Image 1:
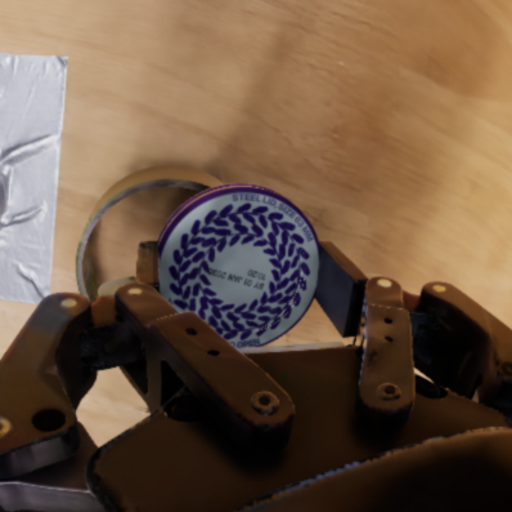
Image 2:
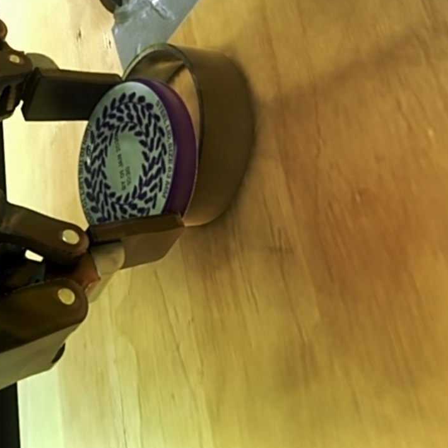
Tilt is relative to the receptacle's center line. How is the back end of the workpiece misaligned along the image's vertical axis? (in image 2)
Tilted up
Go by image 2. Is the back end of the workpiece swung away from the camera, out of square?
No
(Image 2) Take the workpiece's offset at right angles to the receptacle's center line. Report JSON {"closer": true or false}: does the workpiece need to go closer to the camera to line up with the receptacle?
{"closer": false}
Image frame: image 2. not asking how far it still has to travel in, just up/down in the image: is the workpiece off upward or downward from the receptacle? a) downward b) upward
a
